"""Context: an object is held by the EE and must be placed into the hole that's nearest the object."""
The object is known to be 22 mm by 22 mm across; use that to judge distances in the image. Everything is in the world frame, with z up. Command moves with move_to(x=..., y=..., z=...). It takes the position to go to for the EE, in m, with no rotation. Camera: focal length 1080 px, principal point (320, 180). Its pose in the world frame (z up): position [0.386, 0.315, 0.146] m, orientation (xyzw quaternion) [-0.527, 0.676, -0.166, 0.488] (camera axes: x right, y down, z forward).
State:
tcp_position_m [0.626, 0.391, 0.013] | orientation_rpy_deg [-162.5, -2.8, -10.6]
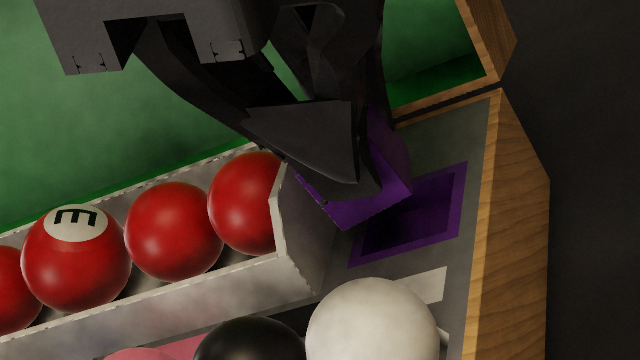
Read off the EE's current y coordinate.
0.391
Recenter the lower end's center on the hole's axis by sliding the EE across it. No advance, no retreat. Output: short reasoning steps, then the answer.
Now at [0.626, 0.391, 0.013]
Move by [-0.004, -0.005, 0.000]
x: 0.626 - 0.004 = 0.622
y: 0.391 - 0.005 = 0.386
z: 0.013 + 0.000 = 0.013
So: move_to(x=0.622, y=0.386, z=0.013)
